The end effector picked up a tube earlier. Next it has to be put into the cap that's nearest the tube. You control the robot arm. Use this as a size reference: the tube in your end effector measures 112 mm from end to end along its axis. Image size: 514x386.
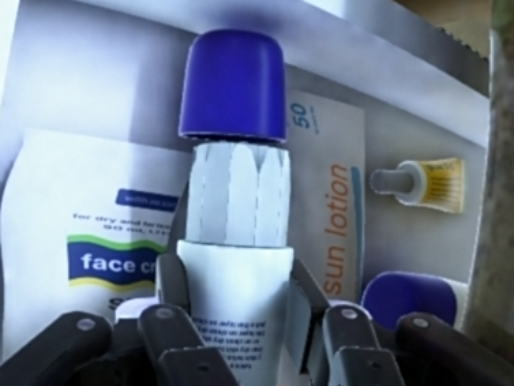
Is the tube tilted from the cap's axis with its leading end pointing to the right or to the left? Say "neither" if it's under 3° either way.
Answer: neither
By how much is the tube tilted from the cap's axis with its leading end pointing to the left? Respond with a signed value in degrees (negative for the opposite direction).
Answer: 1
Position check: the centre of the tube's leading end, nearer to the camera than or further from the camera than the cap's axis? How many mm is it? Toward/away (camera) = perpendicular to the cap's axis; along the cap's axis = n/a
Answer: Hard to tell from this view: probably between 19.0 mm nearer and 9.0 mm further. A closer look or another angle would help.
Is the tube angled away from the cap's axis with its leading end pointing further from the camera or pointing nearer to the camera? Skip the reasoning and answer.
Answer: further
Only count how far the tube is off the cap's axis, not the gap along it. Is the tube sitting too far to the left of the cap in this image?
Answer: No
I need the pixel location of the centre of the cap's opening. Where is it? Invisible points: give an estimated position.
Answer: [232, 138]
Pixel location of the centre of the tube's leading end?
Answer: [240, 150]
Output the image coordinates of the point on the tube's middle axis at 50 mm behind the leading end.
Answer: [229, 307]
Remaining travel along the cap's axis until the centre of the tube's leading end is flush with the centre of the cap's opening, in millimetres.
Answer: 4.2 mm
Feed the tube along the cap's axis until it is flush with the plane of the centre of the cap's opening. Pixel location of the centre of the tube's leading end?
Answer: [241, 137]
